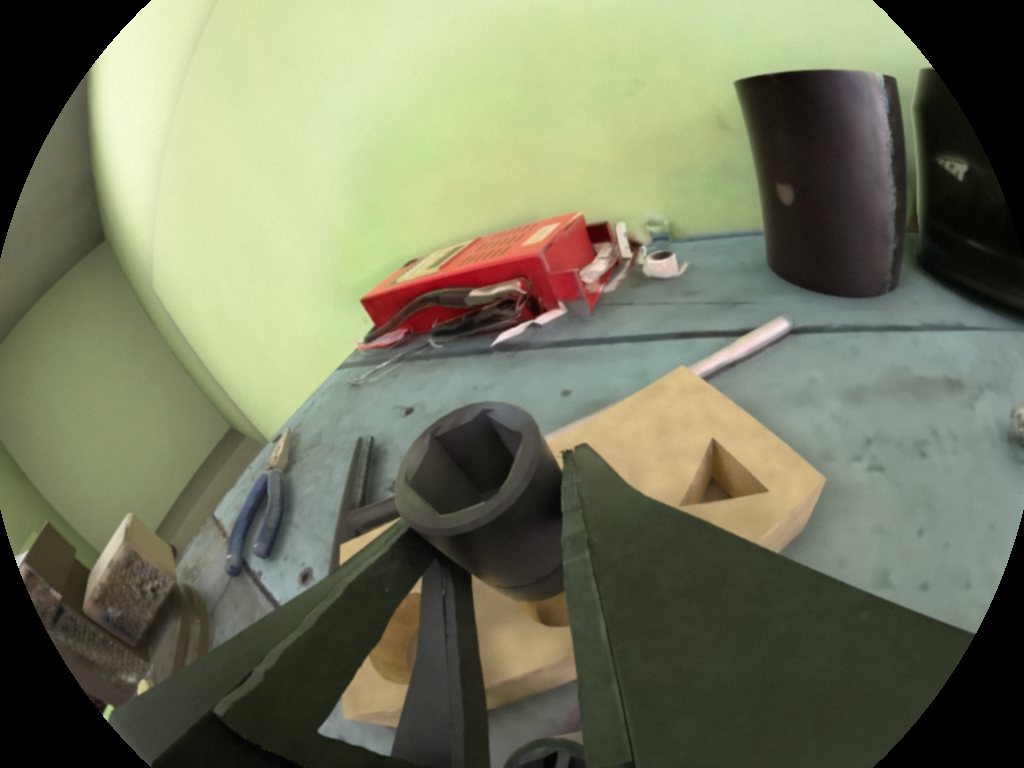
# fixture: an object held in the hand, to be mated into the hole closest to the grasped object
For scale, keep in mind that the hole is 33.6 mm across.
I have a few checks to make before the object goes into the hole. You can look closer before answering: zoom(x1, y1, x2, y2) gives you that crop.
zoom(370, 380, 690, 700)
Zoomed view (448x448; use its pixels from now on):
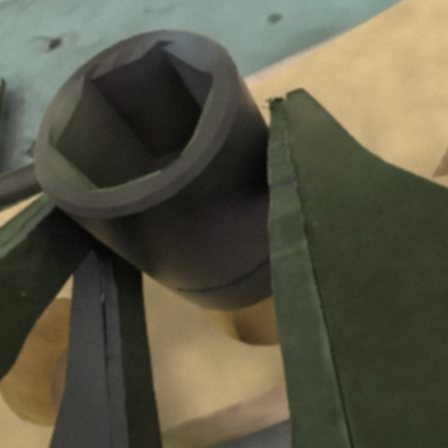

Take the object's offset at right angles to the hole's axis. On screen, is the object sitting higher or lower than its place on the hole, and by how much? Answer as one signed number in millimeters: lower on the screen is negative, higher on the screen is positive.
-1.8 mm

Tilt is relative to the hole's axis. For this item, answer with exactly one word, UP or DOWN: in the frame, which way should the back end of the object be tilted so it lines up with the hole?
UP
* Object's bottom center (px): (233, 235)
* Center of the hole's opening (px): (272, 270)
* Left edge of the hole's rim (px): (197, 283)
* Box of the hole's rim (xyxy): [197, 202, 352, 346]
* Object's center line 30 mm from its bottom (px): (155, 146)
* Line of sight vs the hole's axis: 27°
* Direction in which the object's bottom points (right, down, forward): [0.39, 0.72, 0.58]
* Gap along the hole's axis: 22.2 mm
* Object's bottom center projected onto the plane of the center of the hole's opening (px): (268, 279)
